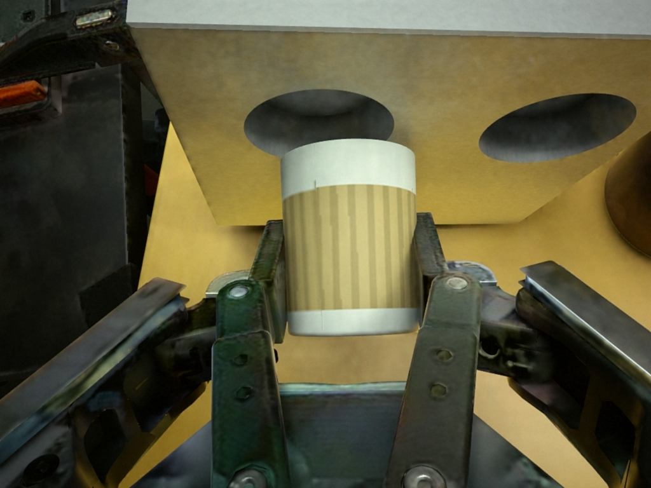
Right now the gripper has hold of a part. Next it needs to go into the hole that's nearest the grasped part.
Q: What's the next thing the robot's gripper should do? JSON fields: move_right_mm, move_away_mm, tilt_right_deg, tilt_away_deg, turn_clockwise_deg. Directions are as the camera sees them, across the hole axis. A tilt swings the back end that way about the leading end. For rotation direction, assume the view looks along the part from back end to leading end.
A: {"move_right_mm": -8.2, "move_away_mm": -13.6, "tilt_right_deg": 0, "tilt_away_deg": -7, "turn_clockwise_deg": 0}
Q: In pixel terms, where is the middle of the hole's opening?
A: (319, 130)
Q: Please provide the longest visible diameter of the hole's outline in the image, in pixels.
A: 151
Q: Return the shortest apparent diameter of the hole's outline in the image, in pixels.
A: 72
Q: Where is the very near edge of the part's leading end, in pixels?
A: (348, 138)
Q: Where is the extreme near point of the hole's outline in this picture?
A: (315, 89)
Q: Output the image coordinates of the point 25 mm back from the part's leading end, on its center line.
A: (349, 239)
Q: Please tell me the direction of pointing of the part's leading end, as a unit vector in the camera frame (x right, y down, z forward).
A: [-0.03, -0.99, 0.14]
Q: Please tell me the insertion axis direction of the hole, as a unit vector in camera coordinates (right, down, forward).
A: [-0.03, -0.96, 0.26]
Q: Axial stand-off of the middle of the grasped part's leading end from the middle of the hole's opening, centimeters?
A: 0.4 cm
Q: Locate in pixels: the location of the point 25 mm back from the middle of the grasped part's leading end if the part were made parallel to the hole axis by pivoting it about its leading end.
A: (350, 237)
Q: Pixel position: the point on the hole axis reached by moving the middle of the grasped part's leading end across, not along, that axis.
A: (319, 143)
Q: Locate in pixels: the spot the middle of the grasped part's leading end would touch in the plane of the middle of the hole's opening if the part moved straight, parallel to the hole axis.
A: (346, 149)
